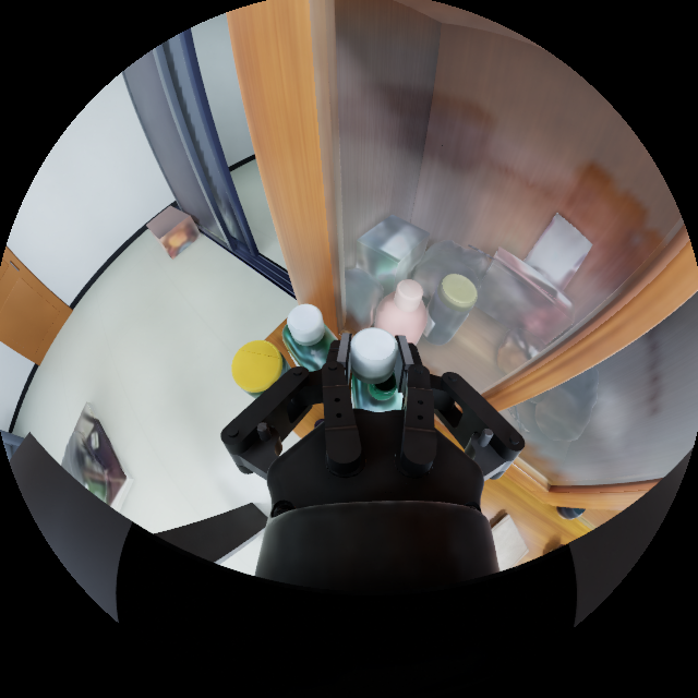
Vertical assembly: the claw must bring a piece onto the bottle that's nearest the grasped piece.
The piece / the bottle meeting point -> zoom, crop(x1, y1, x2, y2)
crop(330, 310, 440, 420)
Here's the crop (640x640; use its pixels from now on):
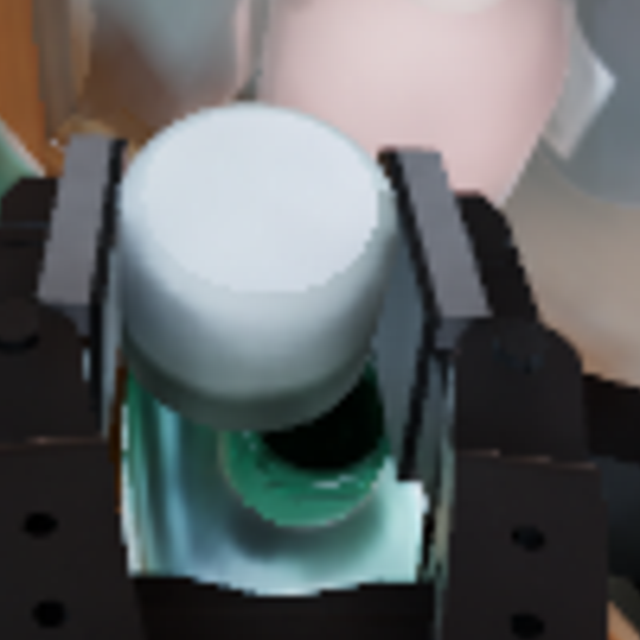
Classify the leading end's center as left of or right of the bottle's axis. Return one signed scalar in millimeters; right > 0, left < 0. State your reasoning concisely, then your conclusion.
Leading end at (244, 320), bottle at (320, 405)
Gap along the axis ≈ 16.5 mm
Pushed straight on, it lands at (235, 365)
Its miss has a component of 92.9 px left
Scale that way ≈ 7.68 px/mm
Offset = 92.9 / 7.68 = 12.1 mm
Answer: -12.1
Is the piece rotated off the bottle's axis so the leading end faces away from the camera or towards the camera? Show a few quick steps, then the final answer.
If it were straight, the piece would be seen about 22° from end-on
It's seen about 34° from end-on
Its top leans 34 - 22 = 12° away from the camera, so its leading end points towards the camera
Answer: Towards
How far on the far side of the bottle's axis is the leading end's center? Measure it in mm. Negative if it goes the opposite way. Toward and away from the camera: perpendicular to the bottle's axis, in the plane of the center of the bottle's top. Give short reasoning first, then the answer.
Leading end at (244, 320), bottle at (320, 405)
Gap along the axis ≈ 16.5 mm
Pushed straight on, it lands at (235, 365)
Its miss has a component of 13.8 px away from the camera
Scale that way ≈ 7.2 px/mm
Offset = 13.8 / 7.2 = 1.9 mm
Answer: 1.9
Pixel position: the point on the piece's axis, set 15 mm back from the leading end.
(254, 247)
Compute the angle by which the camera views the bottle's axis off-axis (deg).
19
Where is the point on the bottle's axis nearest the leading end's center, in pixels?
(337, 363)
